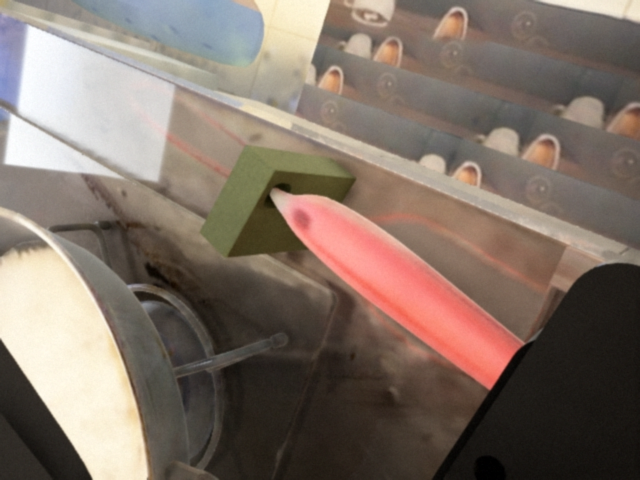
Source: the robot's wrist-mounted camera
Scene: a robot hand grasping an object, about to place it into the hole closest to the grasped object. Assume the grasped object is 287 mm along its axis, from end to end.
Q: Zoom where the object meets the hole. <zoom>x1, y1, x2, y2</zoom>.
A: <zoom>220, 140, 330, 250</zoom>
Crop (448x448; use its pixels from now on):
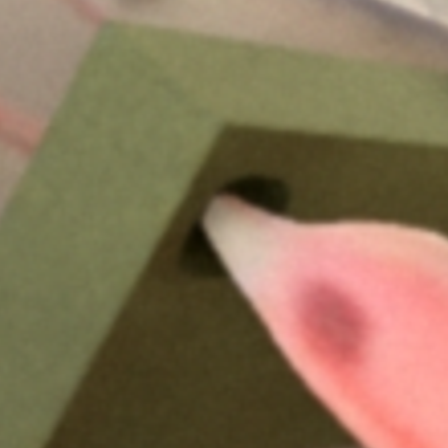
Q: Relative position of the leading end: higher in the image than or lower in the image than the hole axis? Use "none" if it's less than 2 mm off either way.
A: none
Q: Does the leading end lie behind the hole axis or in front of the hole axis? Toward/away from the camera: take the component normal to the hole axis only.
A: in front
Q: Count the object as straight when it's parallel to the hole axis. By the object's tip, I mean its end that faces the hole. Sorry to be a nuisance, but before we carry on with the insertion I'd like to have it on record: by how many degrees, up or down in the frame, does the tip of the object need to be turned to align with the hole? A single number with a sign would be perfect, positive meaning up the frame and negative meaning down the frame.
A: +3.3°
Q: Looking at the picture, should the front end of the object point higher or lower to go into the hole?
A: higher
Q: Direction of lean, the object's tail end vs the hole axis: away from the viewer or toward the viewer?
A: toward
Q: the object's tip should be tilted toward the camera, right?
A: yes
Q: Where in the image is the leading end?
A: x=219, y=212
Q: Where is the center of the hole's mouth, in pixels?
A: x=235, y=227
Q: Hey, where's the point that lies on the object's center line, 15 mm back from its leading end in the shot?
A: x=312, y=283
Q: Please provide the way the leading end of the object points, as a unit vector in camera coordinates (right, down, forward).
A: [-0.67, -0.52, 0.54]
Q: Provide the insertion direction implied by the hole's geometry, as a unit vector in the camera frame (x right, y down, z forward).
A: [-0.68, -0.61, 0.41]
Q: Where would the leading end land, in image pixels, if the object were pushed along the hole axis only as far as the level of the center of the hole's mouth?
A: x=211, y=206
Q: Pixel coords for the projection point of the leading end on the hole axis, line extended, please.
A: x=242, y=234
